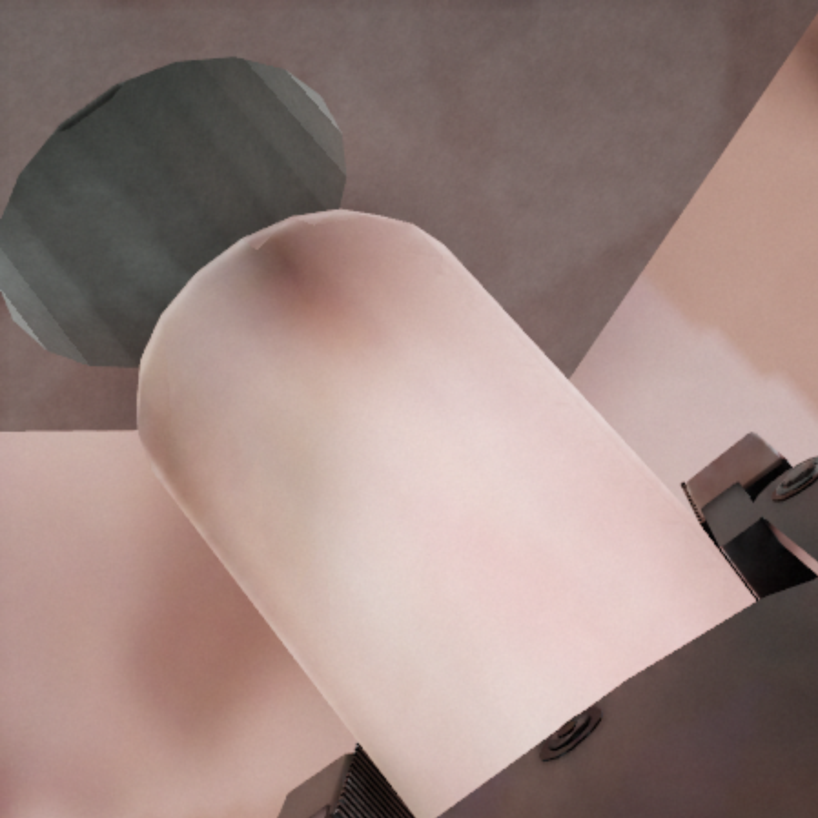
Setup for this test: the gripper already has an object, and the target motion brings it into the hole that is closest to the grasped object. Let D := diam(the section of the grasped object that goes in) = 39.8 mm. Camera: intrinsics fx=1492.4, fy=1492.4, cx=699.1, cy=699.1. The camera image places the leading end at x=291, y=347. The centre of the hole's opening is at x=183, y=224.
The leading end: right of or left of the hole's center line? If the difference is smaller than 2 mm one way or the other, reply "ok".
ok
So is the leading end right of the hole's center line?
Yes
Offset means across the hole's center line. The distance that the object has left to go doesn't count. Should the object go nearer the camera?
Yes
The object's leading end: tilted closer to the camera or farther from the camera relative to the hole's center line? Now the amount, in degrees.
Farther, 2°
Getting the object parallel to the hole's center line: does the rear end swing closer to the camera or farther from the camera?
Farther
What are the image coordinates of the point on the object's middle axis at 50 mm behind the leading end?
x=565, y=674
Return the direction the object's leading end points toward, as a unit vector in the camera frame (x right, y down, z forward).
[-0.62, -0.72, 0.31]
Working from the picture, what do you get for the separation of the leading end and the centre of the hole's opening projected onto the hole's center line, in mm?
15.9 mm
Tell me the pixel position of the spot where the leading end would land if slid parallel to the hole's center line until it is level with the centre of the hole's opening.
x=213, y=251
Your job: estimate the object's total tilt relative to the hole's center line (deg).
2°
